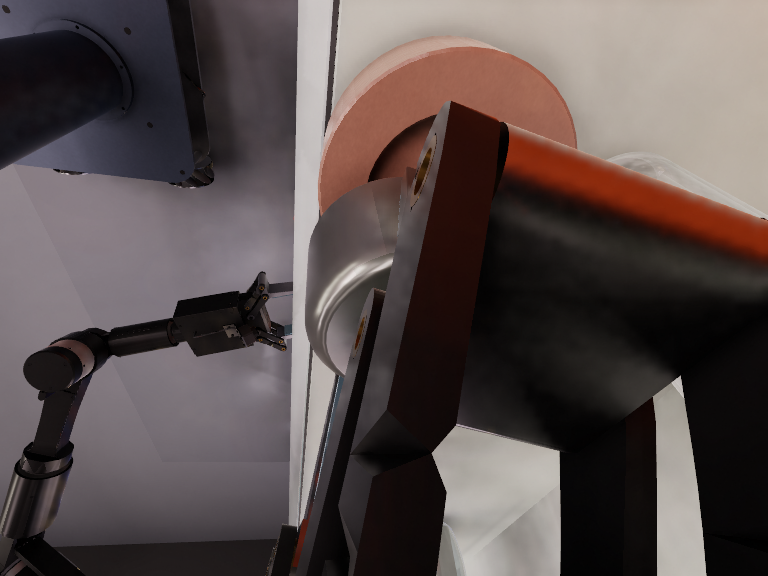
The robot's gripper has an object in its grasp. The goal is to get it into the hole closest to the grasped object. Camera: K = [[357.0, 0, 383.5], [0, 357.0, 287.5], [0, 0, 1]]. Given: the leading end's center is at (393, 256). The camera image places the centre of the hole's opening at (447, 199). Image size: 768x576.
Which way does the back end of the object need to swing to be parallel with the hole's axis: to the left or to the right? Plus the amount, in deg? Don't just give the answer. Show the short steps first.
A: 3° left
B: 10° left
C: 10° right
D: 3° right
Leading end at (393, 256)
10 mm back along its center line: (397, 272)
If it were straight, that would be at (396, 272)
The difference has a component of 1.3 px to the right
At about 2.76 px/mm, that's 1.3 / 2.76 = 0.5 mm
Its back end leans asin(0.5 / 10) = 3° that way, so its leading end points to the left
Final answer: A
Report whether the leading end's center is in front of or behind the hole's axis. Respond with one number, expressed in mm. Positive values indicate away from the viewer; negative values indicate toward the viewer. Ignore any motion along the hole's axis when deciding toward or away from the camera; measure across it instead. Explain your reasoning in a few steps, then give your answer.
Leading end at (393, 256), hole at (447, 199)
Gap along the axis ≈ 16.8 mm
Pushed straight in, it lands at (389, 233)
Its miss has a component of 14.3 px away from the viewer
Scale that way ≈ 2.14 px/mm
Offset = 14.3 / 2.14 = 6.7 mm
Final answer: 6.7
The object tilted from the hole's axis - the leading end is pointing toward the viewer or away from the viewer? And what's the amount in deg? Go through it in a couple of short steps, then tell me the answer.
If it were straight, the object would be seen about 36° from end-on
It's seen about 37° from end-on
Its back end leans 37 - 36 = 1° away from the viewer, so its leading end points toward the viewer
Final answer: Toward, 1°
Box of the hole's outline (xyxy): [365, 111, 529, 265]
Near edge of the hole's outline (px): (428, 116)
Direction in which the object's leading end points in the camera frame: [-0.13, -0.65, 0.75]
